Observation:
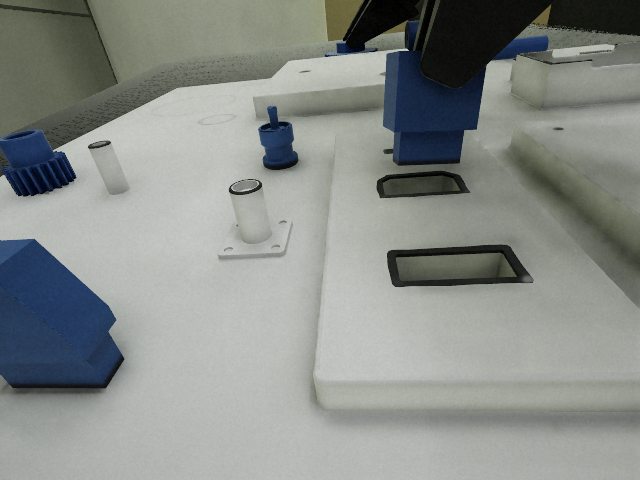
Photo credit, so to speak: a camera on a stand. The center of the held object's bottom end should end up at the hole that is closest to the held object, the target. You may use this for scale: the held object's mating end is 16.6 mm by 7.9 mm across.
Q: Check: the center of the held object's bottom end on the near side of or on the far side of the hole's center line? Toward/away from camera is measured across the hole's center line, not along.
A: Far side
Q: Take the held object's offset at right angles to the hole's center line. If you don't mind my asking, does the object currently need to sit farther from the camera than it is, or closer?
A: closer
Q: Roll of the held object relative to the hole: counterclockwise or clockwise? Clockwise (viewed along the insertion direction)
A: Counterclockwise
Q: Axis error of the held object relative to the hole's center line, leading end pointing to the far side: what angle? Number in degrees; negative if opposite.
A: -9
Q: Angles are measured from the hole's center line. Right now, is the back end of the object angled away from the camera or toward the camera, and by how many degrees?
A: Away from the camera, 9 degrees
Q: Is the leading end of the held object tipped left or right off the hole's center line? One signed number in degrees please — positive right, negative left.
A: -3
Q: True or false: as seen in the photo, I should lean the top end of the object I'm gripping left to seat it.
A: True
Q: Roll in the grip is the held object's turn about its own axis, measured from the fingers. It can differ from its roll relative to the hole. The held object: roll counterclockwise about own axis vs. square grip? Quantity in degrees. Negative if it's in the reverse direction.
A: 9
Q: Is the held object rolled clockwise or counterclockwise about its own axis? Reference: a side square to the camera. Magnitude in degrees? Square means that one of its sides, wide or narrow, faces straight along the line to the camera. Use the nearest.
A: Counterclockwise, 20 deg
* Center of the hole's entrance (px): (419, 183)
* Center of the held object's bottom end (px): (424, 161)
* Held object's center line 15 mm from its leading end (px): (429, 102)
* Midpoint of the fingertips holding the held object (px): (435, 83)
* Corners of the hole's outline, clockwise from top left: (381, 177), (451, 172), (462, 190), (384, 195)
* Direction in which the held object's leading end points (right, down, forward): [0.02, 0.91, 0.42]
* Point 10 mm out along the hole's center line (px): (421, 147)
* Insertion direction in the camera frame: [0.10, 0.84, 0.54]
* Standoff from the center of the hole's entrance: 5 mm
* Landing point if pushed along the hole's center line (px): (423, 178)
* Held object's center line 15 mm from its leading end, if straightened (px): (427, 104)
